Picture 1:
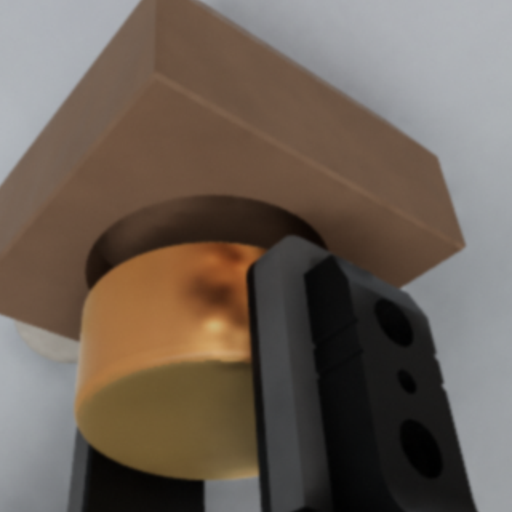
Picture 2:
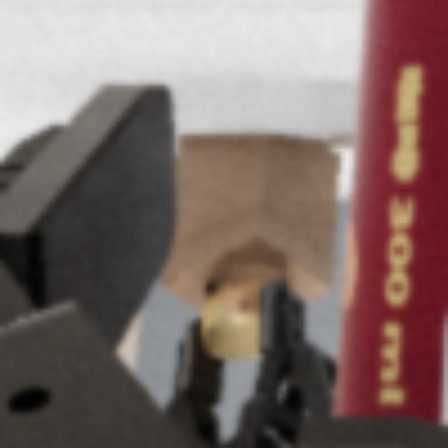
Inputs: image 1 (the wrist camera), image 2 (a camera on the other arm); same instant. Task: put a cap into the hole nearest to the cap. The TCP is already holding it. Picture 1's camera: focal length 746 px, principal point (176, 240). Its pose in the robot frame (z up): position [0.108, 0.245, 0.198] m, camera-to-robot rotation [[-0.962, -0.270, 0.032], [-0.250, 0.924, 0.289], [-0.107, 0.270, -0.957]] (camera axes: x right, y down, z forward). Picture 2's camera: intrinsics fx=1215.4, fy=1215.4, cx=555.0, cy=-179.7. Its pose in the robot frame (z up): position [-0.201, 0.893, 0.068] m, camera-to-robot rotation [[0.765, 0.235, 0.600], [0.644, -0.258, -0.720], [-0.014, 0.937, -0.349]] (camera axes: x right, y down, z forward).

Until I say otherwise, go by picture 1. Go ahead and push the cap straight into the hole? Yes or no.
Yes. It's lined up and straight, so guide it straight in.
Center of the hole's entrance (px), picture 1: (207, 278)
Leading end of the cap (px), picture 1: (209, 321)
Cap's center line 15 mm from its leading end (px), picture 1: (210, 406)
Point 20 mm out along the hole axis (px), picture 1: (211, 383)
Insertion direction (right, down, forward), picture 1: [0.00, -0.77, 0.64]
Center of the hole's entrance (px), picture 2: (247, 288)
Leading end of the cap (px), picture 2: (246, 304)
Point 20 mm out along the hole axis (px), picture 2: (245, 324)
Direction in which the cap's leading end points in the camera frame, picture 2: [-0.16, -0.59, 0.79]
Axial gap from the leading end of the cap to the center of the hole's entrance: 9.0 mm
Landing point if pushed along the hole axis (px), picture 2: (247, 288)
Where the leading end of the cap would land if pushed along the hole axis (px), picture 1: (207, 277)
